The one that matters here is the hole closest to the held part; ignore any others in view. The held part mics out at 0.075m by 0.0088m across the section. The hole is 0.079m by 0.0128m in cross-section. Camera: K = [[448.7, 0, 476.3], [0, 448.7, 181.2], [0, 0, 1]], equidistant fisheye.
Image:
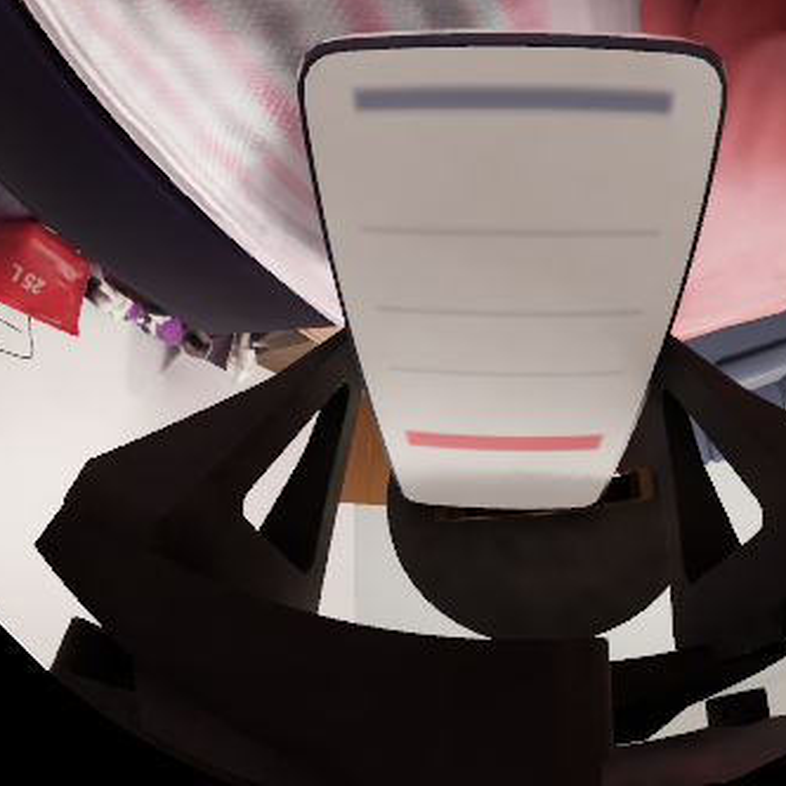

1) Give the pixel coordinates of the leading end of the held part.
(500, 500)
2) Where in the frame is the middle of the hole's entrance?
(541, 499)
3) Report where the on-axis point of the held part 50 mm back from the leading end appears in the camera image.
(504, 437)
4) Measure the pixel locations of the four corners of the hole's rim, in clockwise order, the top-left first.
(444, 491), (637, 469), (642, 499), (445, 519)
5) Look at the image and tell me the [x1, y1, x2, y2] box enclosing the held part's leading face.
[413, 486, 589, 510]
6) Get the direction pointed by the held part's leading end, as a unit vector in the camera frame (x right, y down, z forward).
[0.02, 0.90, 0.44]
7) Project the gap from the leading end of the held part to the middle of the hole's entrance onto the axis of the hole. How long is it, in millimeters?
Unclear from nearly end-on: roughly 8 to 28 mm. A look from the side would help.
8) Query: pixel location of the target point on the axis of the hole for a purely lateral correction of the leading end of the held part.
(539, 500)
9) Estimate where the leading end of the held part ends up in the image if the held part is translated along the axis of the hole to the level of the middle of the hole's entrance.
(504, 499)
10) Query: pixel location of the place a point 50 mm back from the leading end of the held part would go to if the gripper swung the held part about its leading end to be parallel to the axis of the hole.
(473, 501)
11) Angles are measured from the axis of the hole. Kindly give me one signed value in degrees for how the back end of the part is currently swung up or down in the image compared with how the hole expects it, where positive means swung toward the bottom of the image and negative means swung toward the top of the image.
-23.6°
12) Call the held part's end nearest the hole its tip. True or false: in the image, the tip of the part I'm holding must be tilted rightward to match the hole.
True
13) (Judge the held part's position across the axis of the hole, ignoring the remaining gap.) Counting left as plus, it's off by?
14.9 mm
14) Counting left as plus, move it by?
-14.9 mm
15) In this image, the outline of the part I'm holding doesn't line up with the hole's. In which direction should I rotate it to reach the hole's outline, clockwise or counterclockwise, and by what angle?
Counterclockwise, 4.0°.
